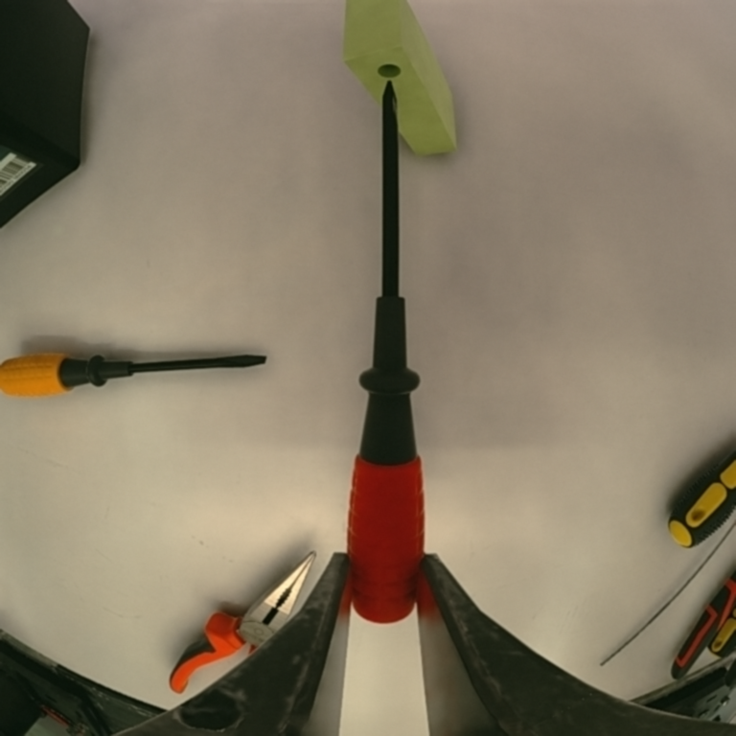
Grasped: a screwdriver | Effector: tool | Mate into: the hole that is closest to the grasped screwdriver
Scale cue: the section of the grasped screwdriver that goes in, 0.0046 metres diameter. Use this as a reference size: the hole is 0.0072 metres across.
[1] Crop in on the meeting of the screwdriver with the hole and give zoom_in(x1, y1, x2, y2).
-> zoom_in(310, 10, 460, 160)
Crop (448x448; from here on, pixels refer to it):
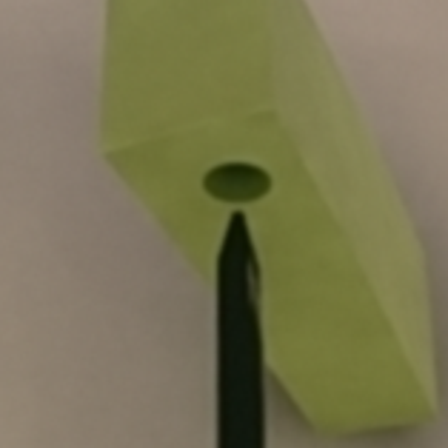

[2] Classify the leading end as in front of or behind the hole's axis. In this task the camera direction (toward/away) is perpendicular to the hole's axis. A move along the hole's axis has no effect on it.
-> In front

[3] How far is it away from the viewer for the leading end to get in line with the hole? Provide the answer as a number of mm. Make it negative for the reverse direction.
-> 1.9

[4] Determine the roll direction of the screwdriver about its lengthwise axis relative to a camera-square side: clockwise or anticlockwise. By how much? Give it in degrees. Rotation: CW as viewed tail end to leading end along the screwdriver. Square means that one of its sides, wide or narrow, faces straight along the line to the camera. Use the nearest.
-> Anticlockwise, 20°

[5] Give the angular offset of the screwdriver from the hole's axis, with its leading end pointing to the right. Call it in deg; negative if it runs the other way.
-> 0
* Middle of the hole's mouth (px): (237, 183)
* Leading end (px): (238, 213)
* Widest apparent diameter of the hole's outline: 70 px
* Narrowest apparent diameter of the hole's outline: 41 px
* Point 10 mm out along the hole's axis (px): (238, 254)
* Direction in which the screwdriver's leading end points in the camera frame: [0.01, -0.99, -0.12]
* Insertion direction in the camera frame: [0.01, -1.00, -0.07]
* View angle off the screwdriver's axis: 54°

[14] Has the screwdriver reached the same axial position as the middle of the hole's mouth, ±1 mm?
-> No
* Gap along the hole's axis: 5.9 mm
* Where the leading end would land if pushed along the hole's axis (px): (237, 172)
